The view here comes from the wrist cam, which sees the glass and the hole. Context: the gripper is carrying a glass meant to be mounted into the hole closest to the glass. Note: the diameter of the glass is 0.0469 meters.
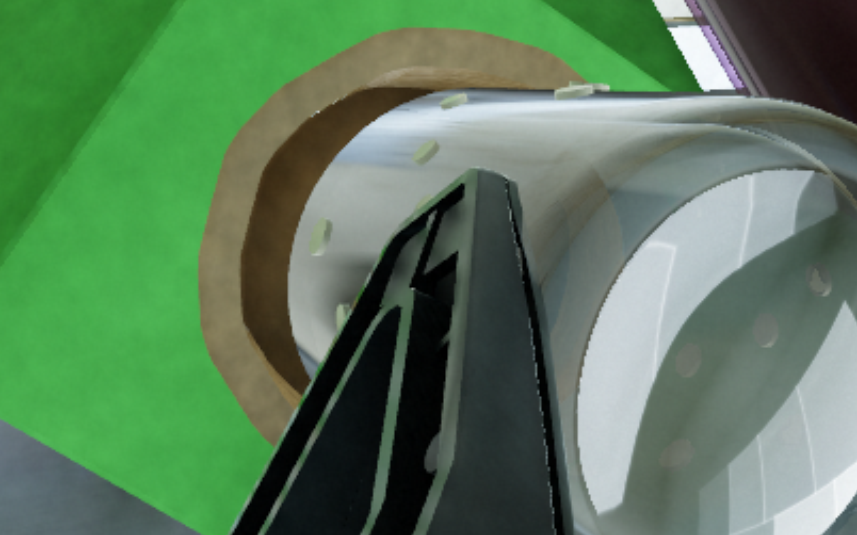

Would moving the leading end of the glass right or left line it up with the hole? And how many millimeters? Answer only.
0.0 mm

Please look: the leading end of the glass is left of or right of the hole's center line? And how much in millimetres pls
0.0 mm

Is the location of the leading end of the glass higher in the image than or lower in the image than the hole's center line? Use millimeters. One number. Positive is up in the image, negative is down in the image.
0.0

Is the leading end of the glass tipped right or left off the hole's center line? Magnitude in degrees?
left, 13°

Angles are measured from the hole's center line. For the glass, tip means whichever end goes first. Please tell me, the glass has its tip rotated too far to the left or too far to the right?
Too far to the left.

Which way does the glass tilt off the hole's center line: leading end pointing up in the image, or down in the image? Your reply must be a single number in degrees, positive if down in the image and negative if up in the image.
-6

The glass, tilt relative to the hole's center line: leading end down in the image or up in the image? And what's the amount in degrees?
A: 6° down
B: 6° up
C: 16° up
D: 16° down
B
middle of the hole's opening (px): [446, 267]
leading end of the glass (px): [467, 274]
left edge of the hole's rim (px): [236, 270]
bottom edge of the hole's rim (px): [446, 471]
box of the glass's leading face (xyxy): [285, 89, 629, 456]

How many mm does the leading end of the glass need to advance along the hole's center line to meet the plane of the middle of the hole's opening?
Unclear when looking along the axis: probably 0 to 19 mm. A side view would help.
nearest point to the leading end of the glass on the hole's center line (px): [467, 274]
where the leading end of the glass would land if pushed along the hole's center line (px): [446, 268]
